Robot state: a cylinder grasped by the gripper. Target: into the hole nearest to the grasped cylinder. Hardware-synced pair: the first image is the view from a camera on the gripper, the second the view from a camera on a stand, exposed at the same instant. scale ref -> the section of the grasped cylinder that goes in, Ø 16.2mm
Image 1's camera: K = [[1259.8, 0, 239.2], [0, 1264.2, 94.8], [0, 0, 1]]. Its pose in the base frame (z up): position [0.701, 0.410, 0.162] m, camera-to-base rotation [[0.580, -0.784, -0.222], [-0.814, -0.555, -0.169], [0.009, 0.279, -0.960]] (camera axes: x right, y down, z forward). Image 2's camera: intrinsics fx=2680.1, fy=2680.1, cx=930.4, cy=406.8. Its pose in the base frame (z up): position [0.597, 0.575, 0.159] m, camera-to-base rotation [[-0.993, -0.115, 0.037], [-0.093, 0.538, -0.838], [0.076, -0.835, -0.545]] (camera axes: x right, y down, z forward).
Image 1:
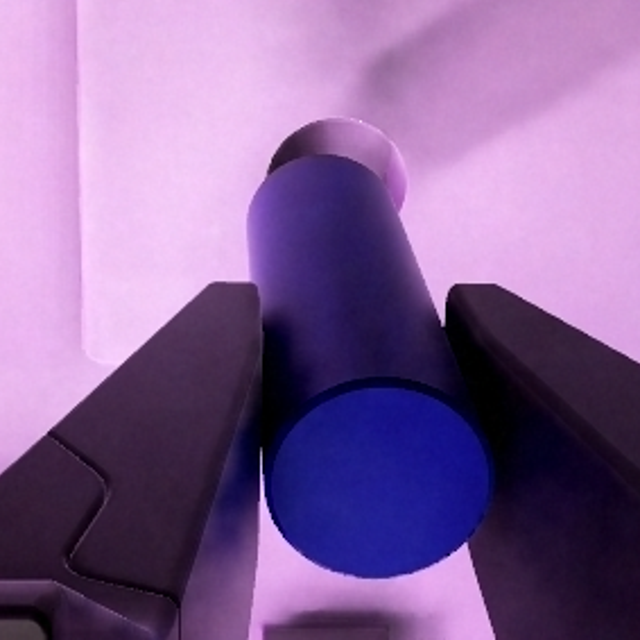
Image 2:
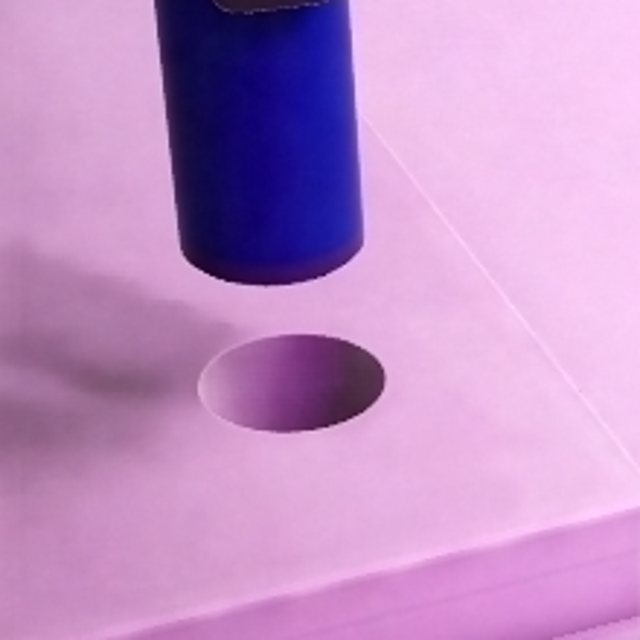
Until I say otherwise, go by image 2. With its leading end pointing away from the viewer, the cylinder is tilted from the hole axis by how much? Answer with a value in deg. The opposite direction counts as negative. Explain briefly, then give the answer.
Leading end at (273, 243)
20 mm back along its center line: (257, 39)
If it were straight, that would be at (259, 38)
The difference has a component of 0.2 px toward the viewer
At about 5.14 px/mm, that's 0.2 / 5.14 = 0.0 mm
Its back end leans asin(0.0 / 20) = 0° that way
Answer: 0
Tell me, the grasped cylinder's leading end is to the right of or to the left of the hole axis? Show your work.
Leading end at (273, 243), hole at (292, 380)
Gap along the axis ≈ 16.9 mm
Pushed straight in, it lands at (283, 401)
Its miss has a component of 10.3 px to the left
Scale that way ≈ 11.05 px/mm
Offset = 10.3 / 11.05 = 0.9 mm
Answer: left
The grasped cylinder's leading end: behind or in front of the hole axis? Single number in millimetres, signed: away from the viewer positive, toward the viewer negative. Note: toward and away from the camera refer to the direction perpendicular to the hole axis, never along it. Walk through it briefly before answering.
Image 2: leading end at (273, 243), hole at (292, 380)
Image 1: leading end at (321, 224), hole at (336, 185)
Let g be the gap along the axis, d the offset away from image 2's camera, and s the offset to the right in image 2
s ≈ -0.9 mm
In image 2 it looks 12.3 mm out along the axis: 0.84 g + 0.54 d = 12.3
In image 1 it looks -2.5 mm across the axis (right is positive): 0.86 d - 0.51 s = -2.5
Solving: g = 16.9 mm, d = -3.4 mm
Answer: -3.4
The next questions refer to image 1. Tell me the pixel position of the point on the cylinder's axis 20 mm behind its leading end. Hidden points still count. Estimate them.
(337, 305)
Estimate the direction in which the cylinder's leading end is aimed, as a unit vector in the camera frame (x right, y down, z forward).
[-0.01, -0.27, 0.96]
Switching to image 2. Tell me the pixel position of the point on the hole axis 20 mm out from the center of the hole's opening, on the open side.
(280, 192)
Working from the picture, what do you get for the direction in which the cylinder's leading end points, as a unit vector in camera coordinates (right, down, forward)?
[-0.07, 0.83, 0.55]
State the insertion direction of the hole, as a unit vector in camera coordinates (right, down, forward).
[-0.08, 0.83, 0.55]
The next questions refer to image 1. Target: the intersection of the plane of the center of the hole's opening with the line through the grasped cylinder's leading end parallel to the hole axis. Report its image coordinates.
(311, 170)
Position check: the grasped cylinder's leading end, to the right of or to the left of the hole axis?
left
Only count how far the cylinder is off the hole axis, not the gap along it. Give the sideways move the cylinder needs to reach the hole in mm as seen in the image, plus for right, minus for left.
+2.5 mm
